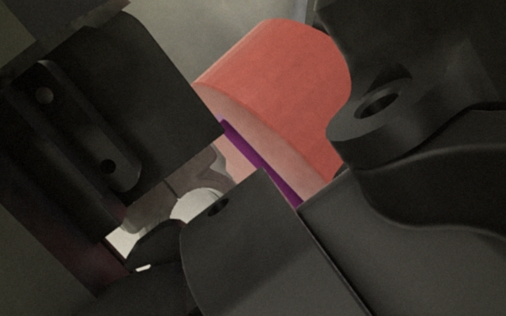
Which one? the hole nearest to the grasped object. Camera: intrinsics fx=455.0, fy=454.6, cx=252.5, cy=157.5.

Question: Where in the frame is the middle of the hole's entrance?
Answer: (269, 174)
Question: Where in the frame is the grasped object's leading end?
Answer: (236, 184)
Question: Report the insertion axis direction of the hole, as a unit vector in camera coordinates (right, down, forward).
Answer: [0.69, -0.69, 0.23]
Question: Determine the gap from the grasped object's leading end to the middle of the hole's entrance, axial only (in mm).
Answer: 12.2 mm
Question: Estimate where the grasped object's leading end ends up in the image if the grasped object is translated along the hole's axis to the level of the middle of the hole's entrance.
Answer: (260, 160)
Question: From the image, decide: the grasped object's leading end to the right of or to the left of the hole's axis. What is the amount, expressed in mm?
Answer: Left, 5.7 mm
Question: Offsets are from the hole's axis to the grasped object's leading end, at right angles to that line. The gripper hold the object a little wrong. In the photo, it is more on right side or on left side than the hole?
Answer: Left side
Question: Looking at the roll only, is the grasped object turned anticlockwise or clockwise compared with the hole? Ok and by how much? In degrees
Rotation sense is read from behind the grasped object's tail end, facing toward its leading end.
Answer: Clockwise, 14°
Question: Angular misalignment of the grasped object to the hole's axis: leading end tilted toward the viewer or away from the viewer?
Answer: Away
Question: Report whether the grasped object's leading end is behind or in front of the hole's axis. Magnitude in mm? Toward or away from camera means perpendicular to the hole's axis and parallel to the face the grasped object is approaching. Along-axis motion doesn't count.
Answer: In front, 4.7 mm
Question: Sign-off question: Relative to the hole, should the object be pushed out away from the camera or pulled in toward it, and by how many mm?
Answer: Out away from the camera, 4.7 mm
